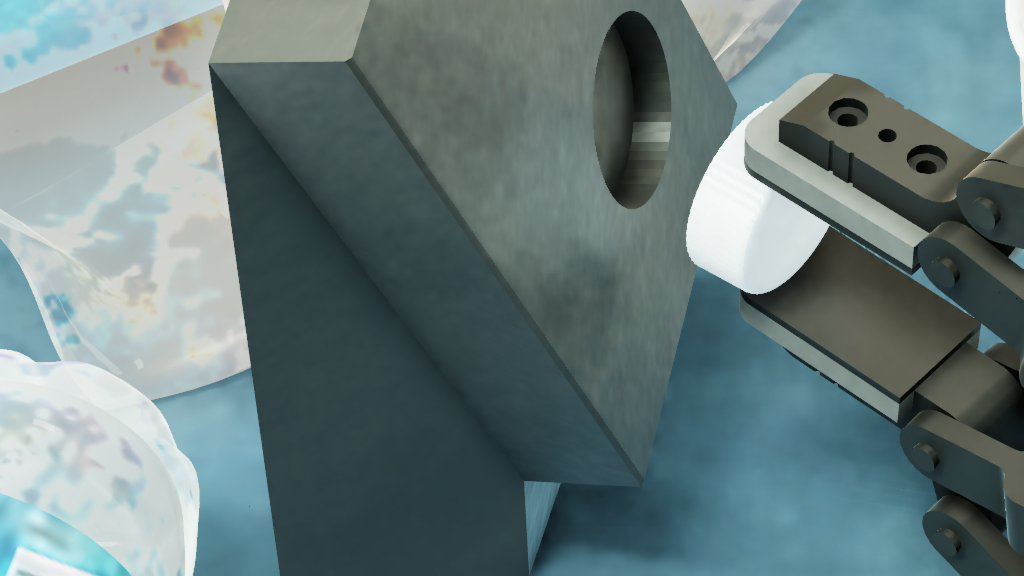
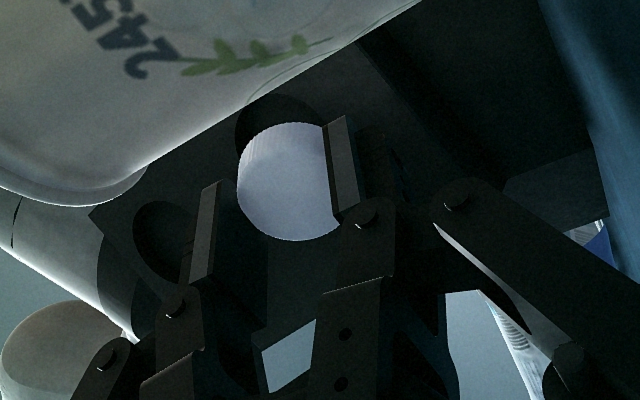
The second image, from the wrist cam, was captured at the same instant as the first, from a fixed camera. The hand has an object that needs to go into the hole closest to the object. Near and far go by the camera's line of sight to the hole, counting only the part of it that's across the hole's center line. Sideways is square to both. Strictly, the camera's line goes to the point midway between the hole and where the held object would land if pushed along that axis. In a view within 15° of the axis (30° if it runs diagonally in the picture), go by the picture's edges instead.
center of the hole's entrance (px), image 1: (633, 110)
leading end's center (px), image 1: (741, 183)
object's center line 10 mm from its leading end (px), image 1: (789, 210)
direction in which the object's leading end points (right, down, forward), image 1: [-0.77, -0.46, 0.44]
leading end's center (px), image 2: (296, 171)
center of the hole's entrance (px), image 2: (283, 147)
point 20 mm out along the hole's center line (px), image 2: (251, 171)
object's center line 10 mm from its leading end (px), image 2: (296, 192)
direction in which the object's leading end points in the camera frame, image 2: [-0.02, -0.59, 0.81]
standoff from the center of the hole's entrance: 18 mm
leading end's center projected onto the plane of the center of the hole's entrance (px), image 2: (322, 149)
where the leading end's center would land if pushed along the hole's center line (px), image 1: (642, 182)

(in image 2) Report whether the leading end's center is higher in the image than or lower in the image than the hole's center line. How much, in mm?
8 mm lower

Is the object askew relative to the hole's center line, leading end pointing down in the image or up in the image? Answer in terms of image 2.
up

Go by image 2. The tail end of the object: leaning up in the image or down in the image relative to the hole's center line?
down

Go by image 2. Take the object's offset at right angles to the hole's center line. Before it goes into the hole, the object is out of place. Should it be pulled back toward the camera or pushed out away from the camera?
Pushed out

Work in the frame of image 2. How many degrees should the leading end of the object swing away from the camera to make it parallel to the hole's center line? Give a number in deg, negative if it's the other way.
-11

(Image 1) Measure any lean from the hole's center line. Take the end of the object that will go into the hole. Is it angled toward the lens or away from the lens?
Away from the lens

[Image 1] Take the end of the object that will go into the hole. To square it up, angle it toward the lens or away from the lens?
Toward the lens
